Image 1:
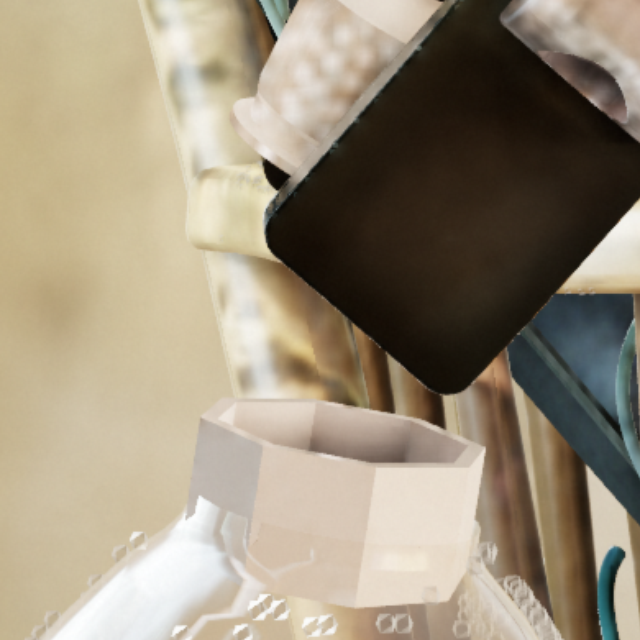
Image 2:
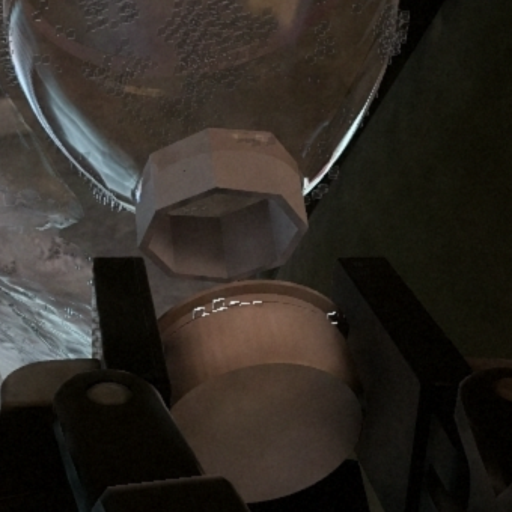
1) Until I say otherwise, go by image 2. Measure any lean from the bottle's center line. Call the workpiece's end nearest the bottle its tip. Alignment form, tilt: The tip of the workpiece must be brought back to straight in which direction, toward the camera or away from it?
The tip must be brought back 15° toward the camera.
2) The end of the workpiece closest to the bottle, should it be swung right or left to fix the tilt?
It should be swung right.
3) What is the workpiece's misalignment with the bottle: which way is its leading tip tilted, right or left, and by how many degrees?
Left, 7 degrees
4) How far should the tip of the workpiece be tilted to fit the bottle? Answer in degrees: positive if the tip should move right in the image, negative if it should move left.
+7°
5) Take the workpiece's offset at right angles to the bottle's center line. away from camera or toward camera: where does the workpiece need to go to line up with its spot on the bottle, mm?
away from camera, 0.8 mm
